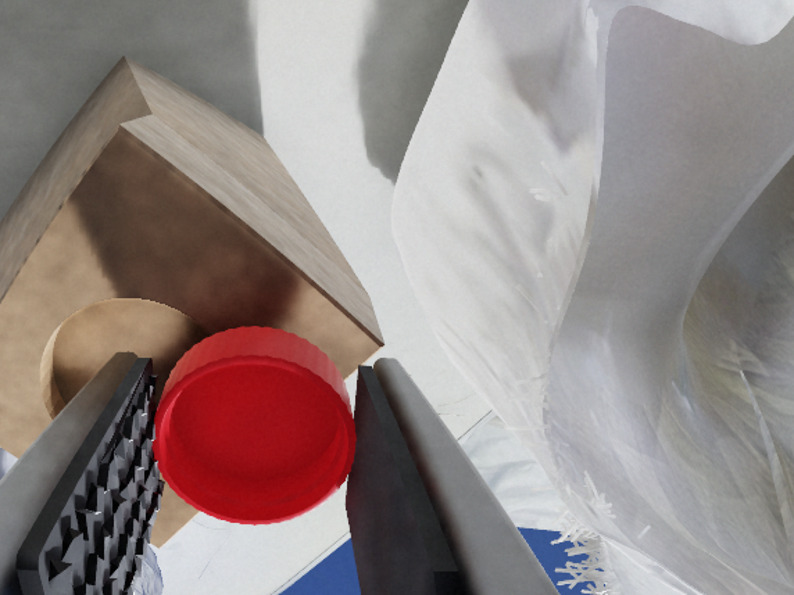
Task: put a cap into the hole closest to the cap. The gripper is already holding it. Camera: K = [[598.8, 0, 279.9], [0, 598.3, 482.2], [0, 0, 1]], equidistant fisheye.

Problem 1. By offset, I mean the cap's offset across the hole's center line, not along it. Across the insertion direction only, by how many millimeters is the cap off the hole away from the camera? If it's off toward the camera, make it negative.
-7.3 mm

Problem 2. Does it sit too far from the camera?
No.

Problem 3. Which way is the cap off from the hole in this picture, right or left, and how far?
Right, 20.7 mm

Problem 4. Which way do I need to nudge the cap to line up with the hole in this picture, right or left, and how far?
Left, 20.7 mm
